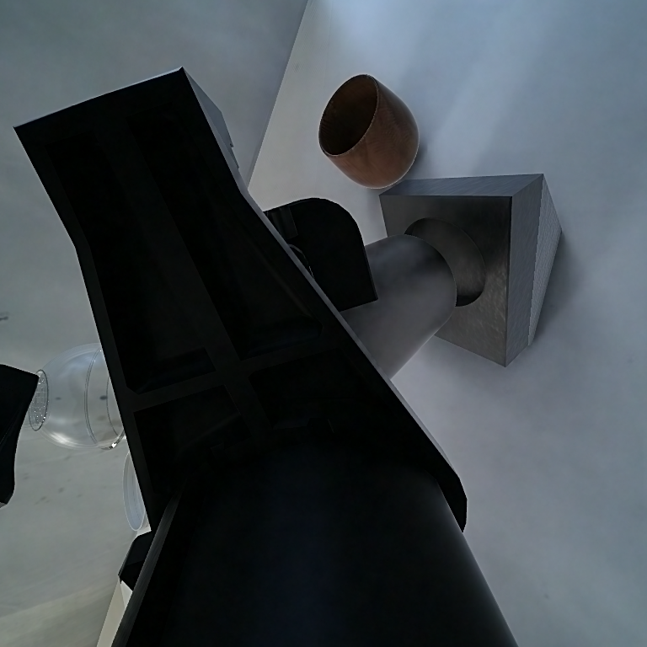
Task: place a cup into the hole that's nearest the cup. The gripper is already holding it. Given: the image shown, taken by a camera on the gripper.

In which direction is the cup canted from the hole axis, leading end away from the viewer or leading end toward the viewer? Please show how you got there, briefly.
Leading end at x=409, y=283
50 mm back along its center line: x=352, y=321
If it were straight, that would be at x=348, y=329
The difference has a component of 6.2 px toward the viewer
At about 0.69 px/mm, that's 6.2 / 0.69 = 9.0 mm
Its tail end leans asin(9.0 / 50) = 10° that way, so its leading end points away from the viewer
Answer: Away
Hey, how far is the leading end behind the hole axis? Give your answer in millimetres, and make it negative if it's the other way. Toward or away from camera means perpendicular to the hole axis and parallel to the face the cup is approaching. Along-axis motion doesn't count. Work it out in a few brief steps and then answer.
Leading end at x=409, y=283, hole at x=438, y=264
Gap along the axis ≈ 30.0 mm
Pushed straight in, it lands at x=441, y=260
Its miss has a component of 5.3 px toward the viewer
Scale that way ≈ 1.12 px/mm
Offset = 5.3 / 1.12 = 4.7 mm
Answer: -4.7
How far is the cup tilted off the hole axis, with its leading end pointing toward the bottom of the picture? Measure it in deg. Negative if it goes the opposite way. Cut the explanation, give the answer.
2
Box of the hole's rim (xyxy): [401, 217, 486, 306]
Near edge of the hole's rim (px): x=472, y=240
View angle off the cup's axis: 44°
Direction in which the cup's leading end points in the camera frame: [0.75, -0.46, 0.47]
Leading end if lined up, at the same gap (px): x=407, y=288
